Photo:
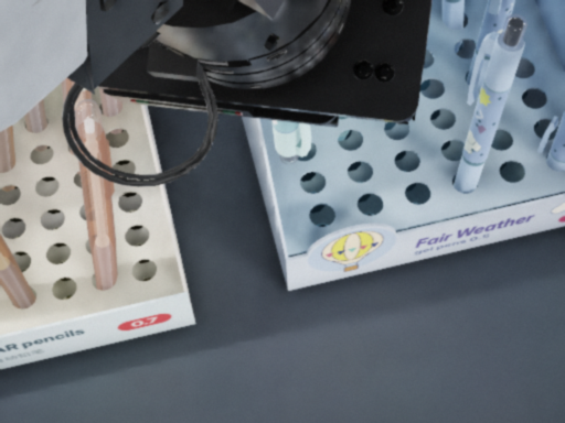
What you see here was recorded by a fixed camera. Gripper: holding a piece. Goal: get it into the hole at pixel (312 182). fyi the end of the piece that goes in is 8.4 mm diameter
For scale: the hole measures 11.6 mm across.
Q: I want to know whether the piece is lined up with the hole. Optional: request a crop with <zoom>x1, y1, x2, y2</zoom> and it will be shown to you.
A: <zoom>240, 100, 360, 220</zoom>
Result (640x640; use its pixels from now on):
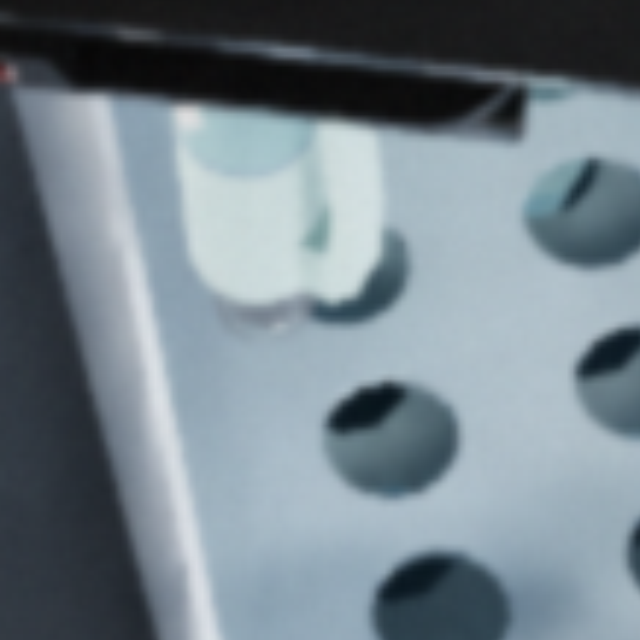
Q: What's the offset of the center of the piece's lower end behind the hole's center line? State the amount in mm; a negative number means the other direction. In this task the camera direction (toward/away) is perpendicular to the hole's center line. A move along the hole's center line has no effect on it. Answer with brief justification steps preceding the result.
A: Leading end at (265, 303), hole at (390, 436)
Gap along the axis ≈ 21.9 mm
Pushed straight in, it lands at (276, 427)
Its miss has a component of 17.8 px away from the viewer
Scale that way ≈ 10.44 px/mm
Offset = 17.8 / 10.44 = 1.7 mm
So: +1.7
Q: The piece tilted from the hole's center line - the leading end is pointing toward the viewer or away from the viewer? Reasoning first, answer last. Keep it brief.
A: If it were straight, the piece would be seen about 29° from end-on
It's seen about 24° from end-on
Its top leans 29 - 24 = 5° toward the viewer, so its leading end points away from the viewer
So: away
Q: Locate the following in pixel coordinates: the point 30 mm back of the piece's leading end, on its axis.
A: (249, 148)
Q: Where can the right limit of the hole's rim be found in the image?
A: (460, 432)
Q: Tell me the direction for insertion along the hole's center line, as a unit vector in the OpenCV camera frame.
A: [0.05, 0.44, 0.90]
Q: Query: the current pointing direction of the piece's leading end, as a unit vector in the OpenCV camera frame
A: [0.05, 0.36, 0.93]
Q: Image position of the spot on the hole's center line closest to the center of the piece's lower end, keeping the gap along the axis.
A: (384, 313)
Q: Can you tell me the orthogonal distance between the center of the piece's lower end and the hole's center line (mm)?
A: 9.7 mm
